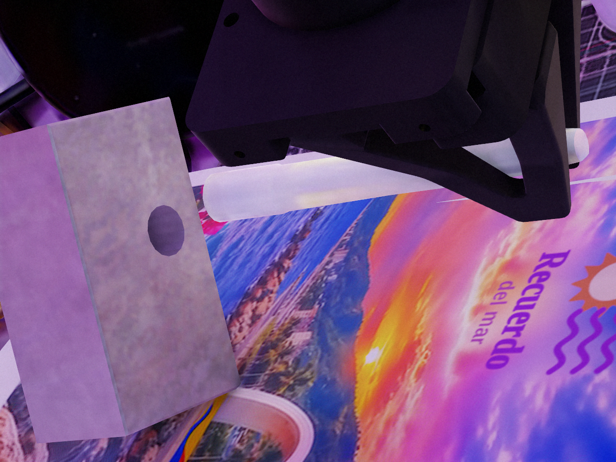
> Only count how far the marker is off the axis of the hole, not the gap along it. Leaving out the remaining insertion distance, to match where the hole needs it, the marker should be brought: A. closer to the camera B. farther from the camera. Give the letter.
B

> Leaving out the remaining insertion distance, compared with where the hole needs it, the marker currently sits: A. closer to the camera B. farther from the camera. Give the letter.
A

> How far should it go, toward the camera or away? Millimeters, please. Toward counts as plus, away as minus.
-1.3 mm

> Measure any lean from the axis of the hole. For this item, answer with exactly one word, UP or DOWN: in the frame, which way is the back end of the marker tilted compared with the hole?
DOWN

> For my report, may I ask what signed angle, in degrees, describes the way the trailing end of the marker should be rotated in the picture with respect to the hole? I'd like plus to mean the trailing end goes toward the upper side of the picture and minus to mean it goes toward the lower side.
+2°

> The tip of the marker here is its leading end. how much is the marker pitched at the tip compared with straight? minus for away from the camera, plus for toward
+7°

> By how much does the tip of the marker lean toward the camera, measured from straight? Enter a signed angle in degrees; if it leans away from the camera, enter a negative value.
7°

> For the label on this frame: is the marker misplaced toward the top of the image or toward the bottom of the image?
Top

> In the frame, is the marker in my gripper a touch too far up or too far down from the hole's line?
up
